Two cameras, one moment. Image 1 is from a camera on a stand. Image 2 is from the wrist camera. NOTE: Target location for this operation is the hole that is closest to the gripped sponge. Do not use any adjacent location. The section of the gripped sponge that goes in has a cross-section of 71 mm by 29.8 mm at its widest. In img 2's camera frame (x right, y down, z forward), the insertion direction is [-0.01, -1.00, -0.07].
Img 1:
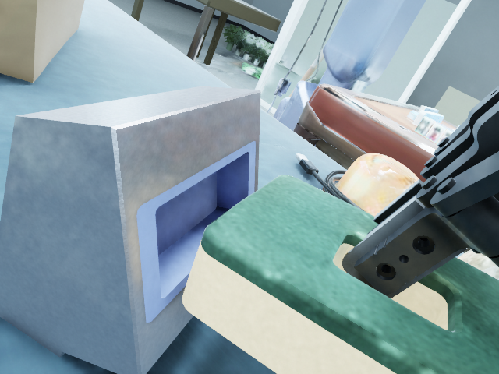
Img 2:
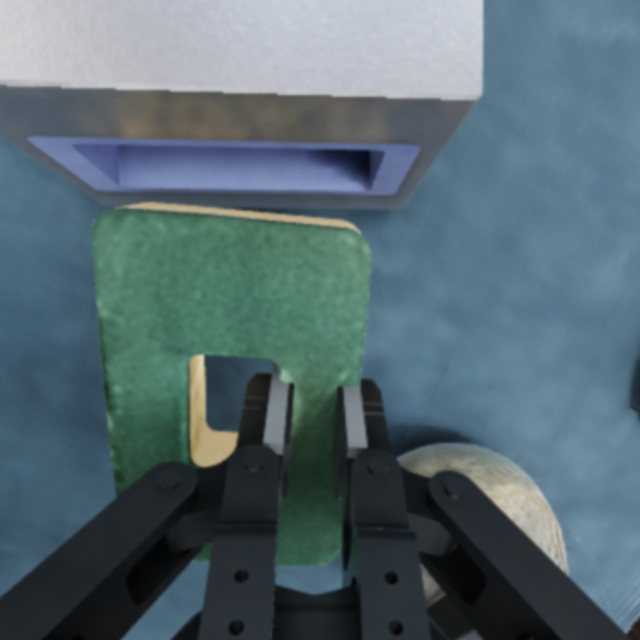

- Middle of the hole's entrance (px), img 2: (240, 170)
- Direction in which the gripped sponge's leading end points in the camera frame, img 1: [-0.84, -0.45, 0.29]
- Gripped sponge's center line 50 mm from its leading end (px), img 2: (240, 381)
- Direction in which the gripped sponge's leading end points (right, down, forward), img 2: [0.10, -0.93, -0.37]
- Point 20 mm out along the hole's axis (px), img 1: (261, 221)
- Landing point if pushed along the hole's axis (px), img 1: (213, 220)
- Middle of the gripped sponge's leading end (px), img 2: (243, 214)
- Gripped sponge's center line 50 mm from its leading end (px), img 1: (358, 294)

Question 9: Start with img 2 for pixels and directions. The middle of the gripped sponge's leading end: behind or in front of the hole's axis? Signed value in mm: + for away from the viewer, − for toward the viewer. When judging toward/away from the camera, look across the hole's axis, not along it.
3.4

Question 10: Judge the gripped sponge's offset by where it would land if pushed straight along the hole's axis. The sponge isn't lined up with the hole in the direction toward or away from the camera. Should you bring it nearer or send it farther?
Nearer
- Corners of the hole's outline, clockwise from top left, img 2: (67, 143), (386, 150), (369, 191), (121, 187)
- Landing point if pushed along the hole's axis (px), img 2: (242, 175)
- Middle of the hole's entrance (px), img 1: (213, 212)
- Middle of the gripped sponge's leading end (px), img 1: (237, 225)
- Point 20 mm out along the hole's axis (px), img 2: (242, 246)
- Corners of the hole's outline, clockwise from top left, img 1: (154, 209), (249, 150), (247, 214), (161, 301)

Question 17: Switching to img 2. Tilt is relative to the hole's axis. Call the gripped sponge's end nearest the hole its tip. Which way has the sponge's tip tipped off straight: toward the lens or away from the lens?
Toward the lens, by 18°.
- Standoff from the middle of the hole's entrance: 10.4 mm
